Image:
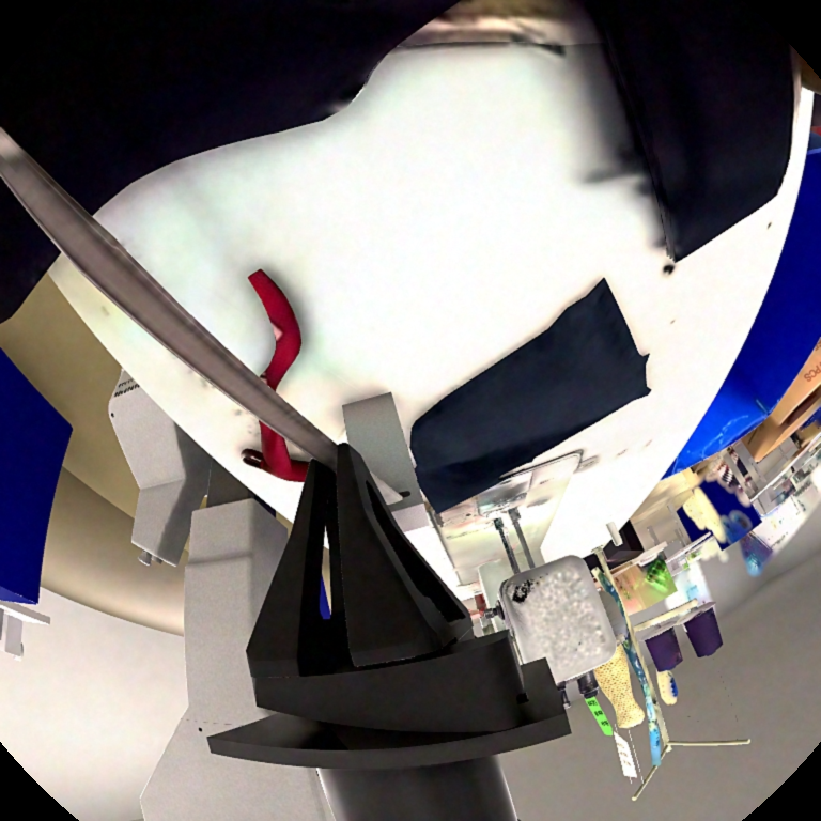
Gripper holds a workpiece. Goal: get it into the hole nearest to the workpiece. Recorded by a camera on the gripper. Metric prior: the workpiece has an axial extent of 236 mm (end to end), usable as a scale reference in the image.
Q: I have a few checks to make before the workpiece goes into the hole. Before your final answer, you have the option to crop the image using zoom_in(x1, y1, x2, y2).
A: zoom_in(350, 450, 460, 560)
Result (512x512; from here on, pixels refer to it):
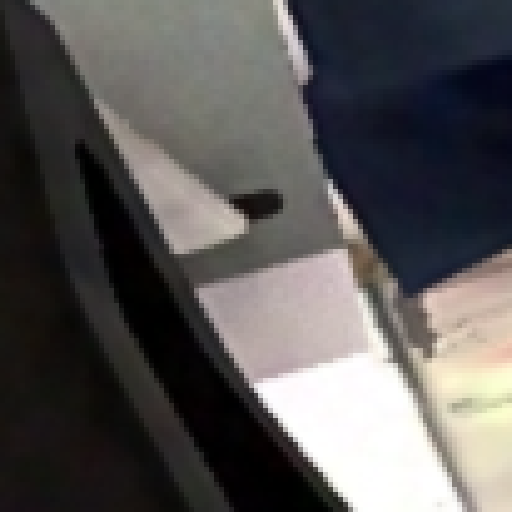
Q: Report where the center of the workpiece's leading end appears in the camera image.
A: [207, 237]
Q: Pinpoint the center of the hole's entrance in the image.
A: [233, 211]
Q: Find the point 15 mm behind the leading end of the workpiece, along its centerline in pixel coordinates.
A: [164, 207]
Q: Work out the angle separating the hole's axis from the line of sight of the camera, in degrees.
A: 27 degrees
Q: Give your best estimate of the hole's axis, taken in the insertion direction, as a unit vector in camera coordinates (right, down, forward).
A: [0.13, 0.63, 0.77]
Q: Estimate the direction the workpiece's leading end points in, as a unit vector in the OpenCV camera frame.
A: [0.28, 0.45, 0.85]
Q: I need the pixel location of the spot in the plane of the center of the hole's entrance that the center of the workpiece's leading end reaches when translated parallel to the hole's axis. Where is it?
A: [223, 278]
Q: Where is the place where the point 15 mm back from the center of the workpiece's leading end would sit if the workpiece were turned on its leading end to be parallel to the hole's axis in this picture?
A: [184, 181]
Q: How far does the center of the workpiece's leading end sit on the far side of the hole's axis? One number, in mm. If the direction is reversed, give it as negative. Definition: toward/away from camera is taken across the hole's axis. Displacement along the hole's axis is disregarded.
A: -8.4
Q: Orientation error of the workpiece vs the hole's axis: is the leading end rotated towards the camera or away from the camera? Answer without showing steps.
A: away
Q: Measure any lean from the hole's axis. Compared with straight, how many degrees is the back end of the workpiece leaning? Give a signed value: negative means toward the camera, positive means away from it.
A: -8°
